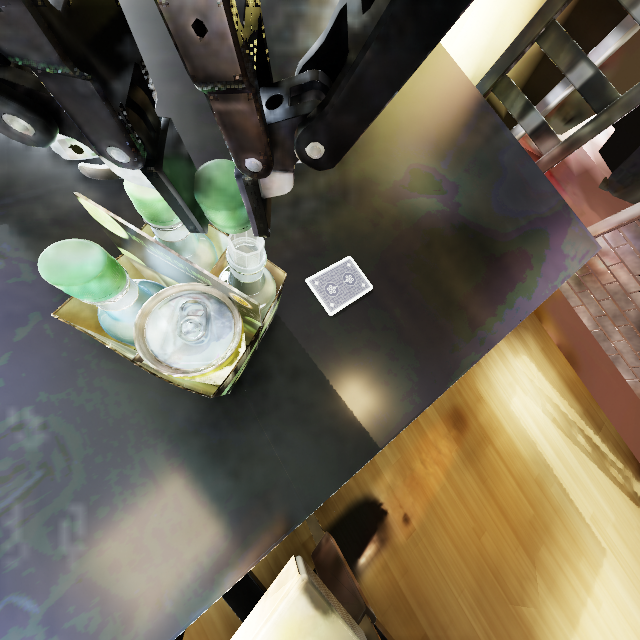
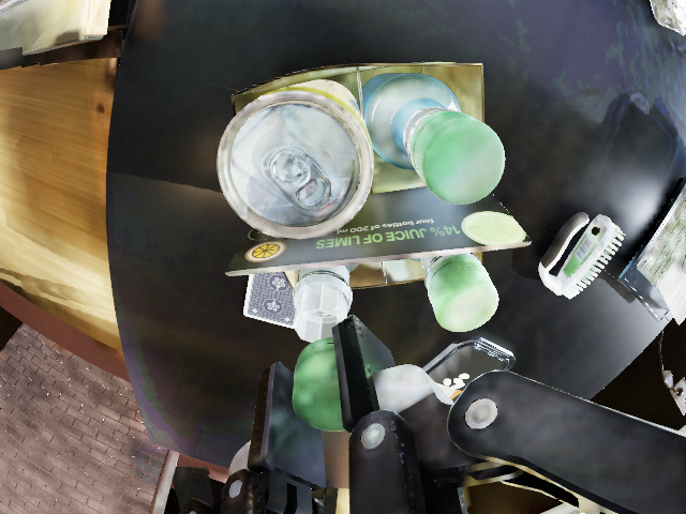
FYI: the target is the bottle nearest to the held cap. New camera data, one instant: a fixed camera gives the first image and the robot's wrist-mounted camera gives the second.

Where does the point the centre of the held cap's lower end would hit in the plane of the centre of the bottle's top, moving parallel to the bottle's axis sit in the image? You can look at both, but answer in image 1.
[236, 235]
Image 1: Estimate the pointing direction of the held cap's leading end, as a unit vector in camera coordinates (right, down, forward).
[-0.10, 0.13, 0.99]
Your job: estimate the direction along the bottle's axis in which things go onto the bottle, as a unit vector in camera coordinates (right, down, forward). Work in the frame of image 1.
[-0.28, 0.28, 0.92]
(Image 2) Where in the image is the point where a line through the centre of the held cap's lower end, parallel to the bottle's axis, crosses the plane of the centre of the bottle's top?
[335, 325]
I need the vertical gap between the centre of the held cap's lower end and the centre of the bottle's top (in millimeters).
19.5
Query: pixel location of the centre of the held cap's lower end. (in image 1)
[233, 210]
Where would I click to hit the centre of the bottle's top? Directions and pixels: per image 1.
[246, 240]
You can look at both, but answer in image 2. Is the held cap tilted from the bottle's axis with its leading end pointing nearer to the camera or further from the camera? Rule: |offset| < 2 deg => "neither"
Further
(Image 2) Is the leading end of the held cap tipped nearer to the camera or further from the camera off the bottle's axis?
Further
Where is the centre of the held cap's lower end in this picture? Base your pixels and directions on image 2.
[334, 366]
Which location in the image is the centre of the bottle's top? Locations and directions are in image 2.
[319, 327]
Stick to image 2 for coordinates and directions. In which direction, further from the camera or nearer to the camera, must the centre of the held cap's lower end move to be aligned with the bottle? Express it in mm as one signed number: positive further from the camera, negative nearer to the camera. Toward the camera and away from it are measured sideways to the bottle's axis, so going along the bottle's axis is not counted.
2.1
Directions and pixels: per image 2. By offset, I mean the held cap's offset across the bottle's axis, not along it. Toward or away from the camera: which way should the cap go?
Away from the camera
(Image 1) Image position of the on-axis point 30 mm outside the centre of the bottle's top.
[245, 201]
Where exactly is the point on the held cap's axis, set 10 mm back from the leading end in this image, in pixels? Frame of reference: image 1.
[228, 197]
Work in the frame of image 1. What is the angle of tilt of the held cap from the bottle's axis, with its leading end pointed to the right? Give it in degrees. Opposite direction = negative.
11.3
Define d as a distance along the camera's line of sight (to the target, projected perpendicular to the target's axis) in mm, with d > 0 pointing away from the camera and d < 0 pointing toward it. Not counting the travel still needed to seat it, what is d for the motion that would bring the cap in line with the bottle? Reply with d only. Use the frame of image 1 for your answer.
-3.1
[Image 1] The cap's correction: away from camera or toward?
Toward the camera.
